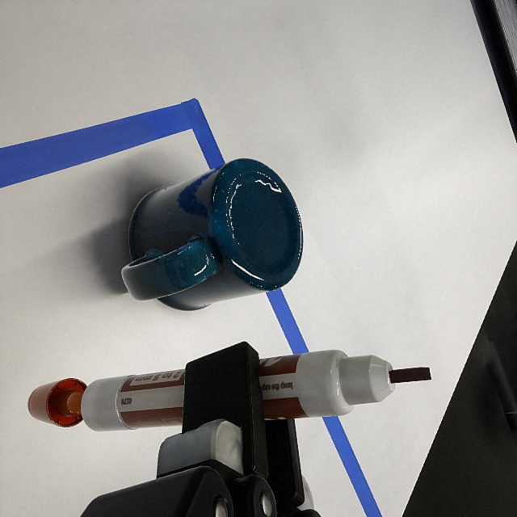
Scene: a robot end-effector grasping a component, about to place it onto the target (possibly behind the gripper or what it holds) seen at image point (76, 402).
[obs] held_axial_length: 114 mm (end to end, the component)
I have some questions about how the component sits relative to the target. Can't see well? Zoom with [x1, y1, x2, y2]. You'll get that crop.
[30, 300, 220, 490]
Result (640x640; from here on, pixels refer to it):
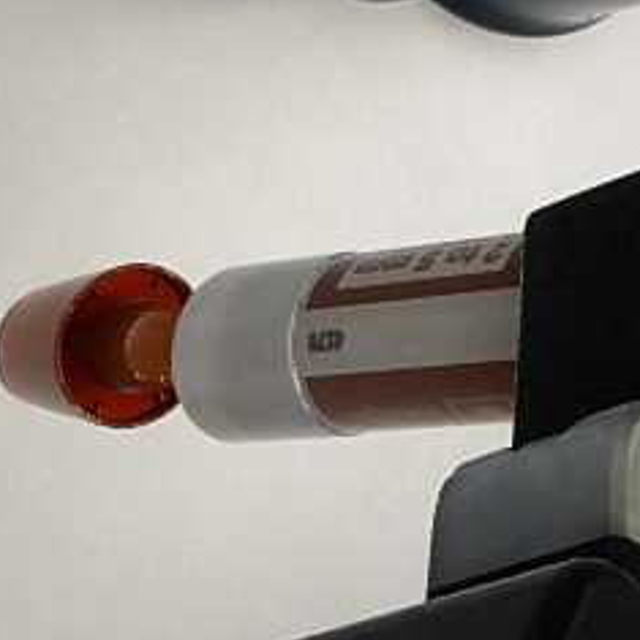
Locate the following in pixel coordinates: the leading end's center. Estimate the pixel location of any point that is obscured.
[238, 353]
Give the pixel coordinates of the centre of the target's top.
[157, 344]
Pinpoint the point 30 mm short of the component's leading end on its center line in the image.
[460, 331]
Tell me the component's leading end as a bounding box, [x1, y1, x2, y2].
[169, 265, 302, 443]
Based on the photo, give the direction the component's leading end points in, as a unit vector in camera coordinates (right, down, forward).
[-0.86, 0.21, 0.46]
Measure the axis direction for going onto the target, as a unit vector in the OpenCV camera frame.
[-0.73, 0.20, 0.65]
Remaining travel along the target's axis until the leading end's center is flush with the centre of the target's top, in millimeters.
24 mm
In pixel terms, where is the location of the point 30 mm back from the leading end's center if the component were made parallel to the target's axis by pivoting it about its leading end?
[405, 354]
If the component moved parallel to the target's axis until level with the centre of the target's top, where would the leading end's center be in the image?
[131, 352]
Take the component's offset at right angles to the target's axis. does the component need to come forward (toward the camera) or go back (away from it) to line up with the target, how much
back, 3 mm
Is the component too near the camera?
Yes
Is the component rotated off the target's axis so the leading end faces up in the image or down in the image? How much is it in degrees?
down, 4.0 degrees
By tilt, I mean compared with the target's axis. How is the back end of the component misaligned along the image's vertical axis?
Tilted up
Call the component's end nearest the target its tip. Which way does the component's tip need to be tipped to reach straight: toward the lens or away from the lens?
Away from the lens, by 13.0°.
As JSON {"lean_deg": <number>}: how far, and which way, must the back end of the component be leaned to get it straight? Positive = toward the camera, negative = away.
{"lean_deg": 13.0}
